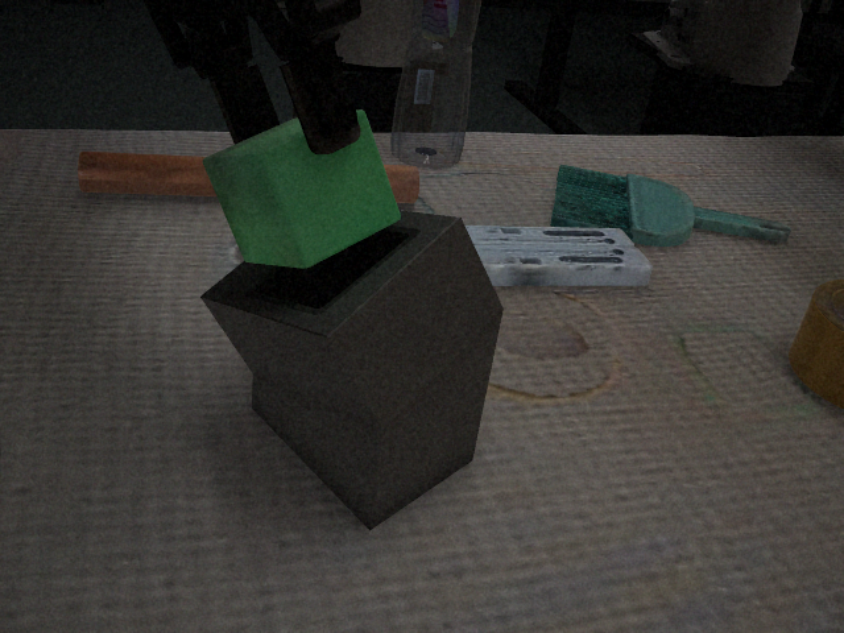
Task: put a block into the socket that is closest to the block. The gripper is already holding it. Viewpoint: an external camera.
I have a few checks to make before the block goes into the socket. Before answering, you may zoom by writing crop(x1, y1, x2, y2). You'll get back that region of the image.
crop(200, 80, 490, 370)
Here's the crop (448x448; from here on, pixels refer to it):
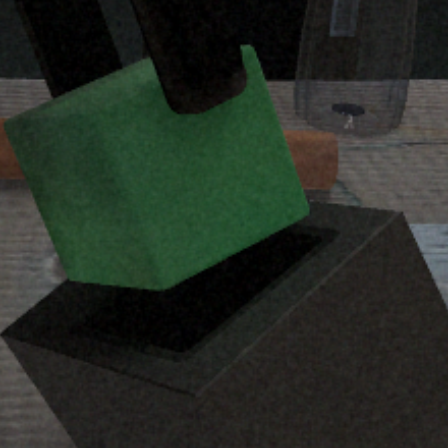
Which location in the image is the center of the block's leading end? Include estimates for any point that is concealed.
x=187, y=248
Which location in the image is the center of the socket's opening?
x=200, y=283
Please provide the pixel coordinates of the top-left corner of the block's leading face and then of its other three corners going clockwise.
x=66, y=282, x=204, y=209, x=313, y=213, x=167, y=295
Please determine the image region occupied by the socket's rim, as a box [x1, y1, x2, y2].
[80, 219, 325, 357]
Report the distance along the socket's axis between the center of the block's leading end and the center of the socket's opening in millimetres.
6.9 mm
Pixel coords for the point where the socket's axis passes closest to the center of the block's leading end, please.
x=188, y=263
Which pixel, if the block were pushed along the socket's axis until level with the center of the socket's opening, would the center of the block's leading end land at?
x=198, y=267
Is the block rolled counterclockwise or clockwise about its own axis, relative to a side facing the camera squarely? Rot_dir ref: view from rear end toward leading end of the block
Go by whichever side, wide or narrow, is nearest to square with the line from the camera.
counterclockwise
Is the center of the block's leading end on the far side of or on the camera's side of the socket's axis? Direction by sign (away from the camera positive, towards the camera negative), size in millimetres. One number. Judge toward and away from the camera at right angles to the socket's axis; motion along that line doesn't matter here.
9.6
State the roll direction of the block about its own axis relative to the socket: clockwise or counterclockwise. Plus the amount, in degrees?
0.7° counterclockwise
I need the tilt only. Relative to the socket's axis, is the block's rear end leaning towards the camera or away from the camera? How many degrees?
8.2° away
